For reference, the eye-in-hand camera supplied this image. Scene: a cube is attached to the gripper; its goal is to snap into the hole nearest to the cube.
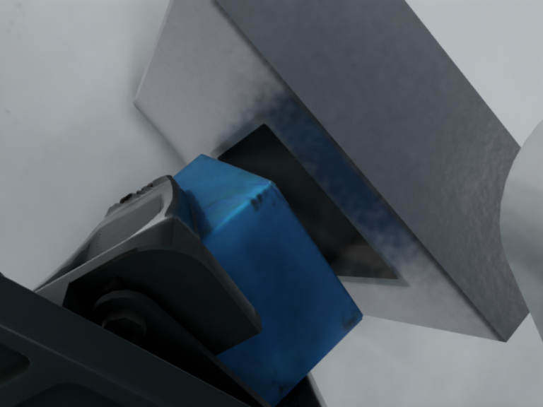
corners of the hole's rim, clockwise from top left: (216, 158), (264, 122), (400, 279), (319, 274)
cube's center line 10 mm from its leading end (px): (253, 252)
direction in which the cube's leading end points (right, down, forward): [0.74, -0.64, 0.22]
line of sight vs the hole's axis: 72 deg
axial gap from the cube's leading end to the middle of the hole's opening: 6 mm
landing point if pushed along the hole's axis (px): (291, 216)
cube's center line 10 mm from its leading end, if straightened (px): (254, 253)

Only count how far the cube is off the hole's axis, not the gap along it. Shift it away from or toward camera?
Toward

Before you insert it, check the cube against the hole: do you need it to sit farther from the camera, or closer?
Closer

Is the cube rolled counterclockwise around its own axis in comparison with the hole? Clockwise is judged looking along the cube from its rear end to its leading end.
no

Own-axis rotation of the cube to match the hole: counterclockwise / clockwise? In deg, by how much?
19 deg counterclockwise

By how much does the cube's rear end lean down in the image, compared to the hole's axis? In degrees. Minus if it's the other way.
-3

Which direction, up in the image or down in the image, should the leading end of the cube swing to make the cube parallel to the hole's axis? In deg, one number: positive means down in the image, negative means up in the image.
-3

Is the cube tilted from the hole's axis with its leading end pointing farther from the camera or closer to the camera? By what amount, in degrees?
4 deg closer

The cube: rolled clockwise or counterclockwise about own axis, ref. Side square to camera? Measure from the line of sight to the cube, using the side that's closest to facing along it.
clockwise
